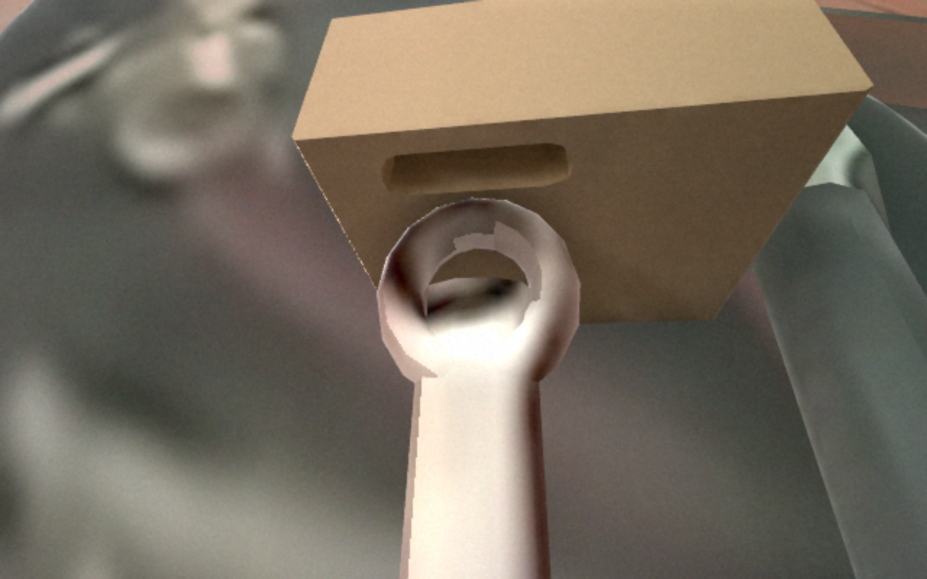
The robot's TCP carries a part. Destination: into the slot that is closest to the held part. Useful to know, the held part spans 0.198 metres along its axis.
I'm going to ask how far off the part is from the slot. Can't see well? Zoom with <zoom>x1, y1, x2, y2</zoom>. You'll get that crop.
<zoom>240, 0, 810, 570</zoom>
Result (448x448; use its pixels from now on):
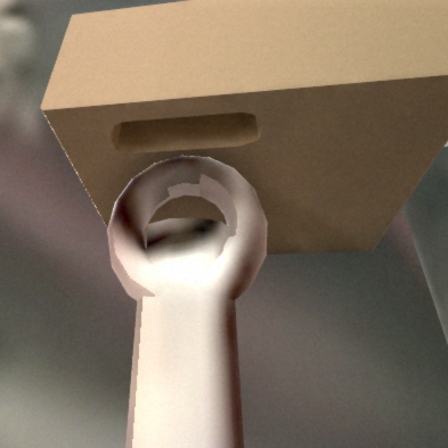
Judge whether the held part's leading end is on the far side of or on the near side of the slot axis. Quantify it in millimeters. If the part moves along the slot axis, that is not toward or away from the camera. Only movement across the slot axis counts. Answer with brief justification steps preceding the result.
Leading end at (185,158), slot at (184,134)
Gap along the axis ≈ 2.6 mm
Pushed straight in, it lands at (185,148)
Its miss has a component of 13.8 px to the far side
Scale that way ≈ 3.94 px/mm
Offset = 13.8 / 3.94 = 3.5 mm
Final answer: 3.5 mm to the far side
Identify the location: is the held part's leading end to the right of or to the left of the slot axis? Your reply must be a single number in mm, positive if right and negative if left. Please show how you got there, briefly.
Leading end at (185,158), slot at (184,134)
Gap along the axis ≈ 2.6 mm
Pushed straight in, it lands at (185,148)
Its miss has a component of 1.5 px right
Scale that way ≈ 5.42 px/mm
Offset = 1.5 / 5.42 = 0.3 mm
Final answer: 0.3
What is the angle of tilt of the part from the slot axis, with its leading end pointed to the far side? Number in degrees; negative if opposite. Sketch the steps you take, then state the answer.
If it were straight, the part would be seen about 47° from end-on
It's seen about 49° from end-on
Its rear end leans 49 - 47 = 2° to the far side, so its leading end points to the near side
Final answer: -2
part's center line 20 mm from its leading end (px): (183,256)
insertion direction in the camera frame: [0.04, -0.85, 0.53]
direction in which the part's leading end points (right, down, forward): [0.03, -0.87, 0.50]
